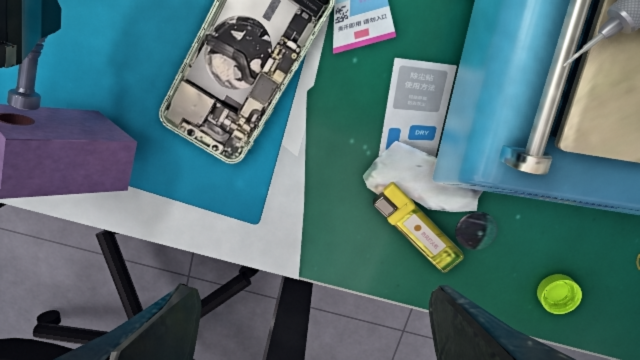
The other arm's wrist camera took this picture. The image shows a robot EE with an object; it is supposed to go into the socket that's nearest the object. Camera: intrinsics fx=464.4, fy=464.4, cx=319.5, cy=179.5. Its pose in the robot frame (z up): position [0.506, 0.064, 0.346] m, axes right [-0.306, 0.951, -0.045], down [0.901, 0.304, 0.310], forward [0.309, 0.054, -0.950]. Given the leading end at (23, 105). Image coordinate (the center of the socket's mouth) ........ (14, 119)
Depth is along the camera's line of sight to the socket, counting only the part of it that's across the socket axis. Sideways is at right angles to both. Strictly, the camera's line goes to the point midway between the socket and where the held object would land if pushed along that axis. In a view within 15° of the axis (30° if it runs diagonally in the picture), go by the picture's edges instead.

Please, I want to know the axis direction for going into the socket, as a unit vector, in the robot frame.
[1.00, 0.00, 0.00]
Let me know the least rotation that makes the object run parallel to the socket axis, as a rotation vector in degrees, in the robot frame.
[0, 0, 0]
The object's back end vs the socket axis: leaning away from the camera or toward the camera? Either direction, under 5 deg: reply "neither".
neither
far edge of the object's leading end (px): (23, 101)
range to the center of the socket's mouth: 34.6 cm
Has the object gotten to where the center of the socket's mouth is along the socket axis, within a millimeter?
no
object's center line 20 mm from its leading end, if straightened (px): (27, 74)
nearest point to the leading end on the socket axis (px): (16, 104)
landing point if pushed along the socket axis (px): (21, 120)
